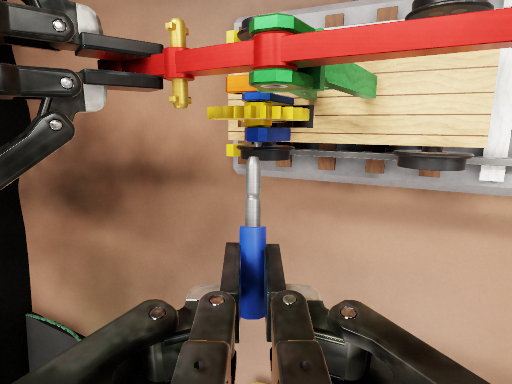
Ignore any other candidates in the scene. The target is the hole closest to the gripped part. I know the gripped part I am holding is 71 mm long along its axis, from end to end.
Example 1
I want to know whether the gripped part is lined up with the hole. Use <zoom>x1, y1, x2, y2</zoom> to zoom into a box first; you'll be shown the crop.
<zoom>140, 30, 360, 250</zoom>
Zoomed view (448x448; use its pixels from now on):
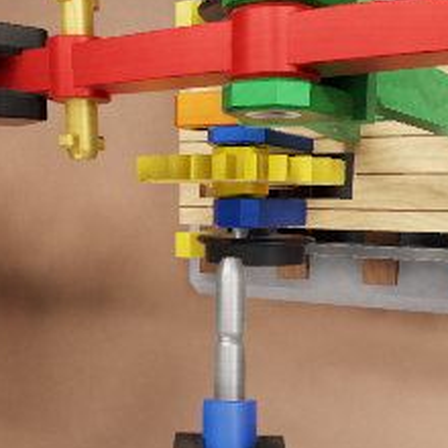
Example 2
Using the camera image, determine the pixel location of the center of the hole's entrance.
[273, 114]
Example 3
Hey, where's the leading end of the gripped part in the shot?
[231, 258]
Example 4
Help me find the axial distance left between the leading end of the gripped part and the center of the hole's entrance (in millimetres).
31.1
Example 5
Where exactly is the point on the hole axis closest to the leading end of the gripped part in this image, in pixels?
[270, 259]
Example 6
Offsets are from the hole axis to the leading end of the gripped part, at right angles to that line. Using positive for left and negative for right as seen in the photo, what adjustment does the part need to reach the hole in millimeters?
-8.8 mm
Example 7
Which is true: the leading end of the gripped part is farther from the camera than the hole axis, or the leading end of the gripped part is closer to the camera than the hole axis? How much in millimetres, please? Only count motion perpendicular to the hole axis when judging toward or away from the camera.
Can't tell exactly from this view: probably between 5.0 mm closer and 10.0 mm farther. I'd look again from closer, or from another side.
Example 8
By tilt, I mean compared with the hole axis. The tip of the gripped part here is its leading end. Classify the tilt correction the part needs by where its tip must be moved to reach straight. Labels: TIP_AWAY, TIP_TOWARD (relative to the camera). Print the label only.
TIP_TOWARD
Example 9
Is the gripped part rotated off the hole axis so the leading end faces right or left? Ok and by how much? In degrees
0.3 degrees left
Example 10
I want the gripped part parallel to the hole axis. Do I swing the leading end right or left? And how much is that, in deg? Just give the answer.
0.3 degrees right
